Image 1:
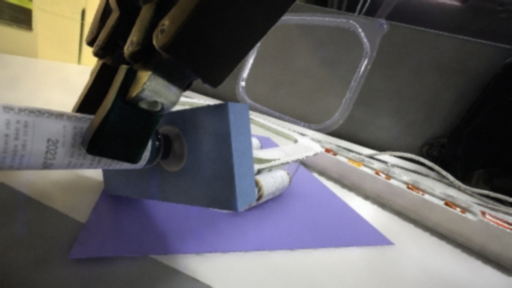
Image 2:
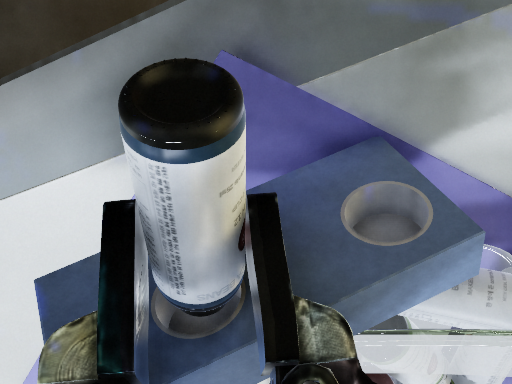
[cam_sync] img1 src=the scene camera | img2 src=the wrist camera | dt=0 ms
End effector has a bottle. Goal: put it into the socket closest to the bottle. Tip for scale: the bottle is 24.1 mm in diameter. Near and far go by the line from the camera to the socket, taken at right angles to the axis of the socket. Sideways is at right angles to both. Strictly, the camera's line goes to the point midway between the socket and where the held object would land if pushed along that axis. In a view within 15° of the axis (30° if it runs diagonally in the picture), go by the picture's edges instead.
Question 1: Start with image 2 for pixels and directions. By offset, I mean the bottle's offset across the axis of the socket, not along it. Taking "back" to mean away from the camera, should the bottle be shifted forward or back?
back
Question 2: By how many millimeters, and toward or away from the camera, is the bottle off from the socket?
1.2 mm toward the camera.
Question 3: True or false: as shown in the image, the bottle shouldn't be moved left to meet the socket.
False
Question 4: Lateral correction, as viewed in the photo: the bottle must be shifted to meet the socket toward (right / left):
Left
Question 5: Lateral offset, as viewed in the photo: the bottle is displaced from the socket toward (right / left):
Right
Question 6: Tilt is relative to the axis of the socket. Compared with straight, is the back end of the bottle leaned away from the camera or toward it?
Toward the camera
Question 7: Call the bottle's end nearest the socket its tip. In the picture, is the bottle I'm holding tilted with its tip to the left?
Yes
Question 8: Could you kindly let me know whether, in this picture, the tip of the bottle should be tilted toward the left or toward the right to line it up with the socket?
The tip should be tilted toward the right.
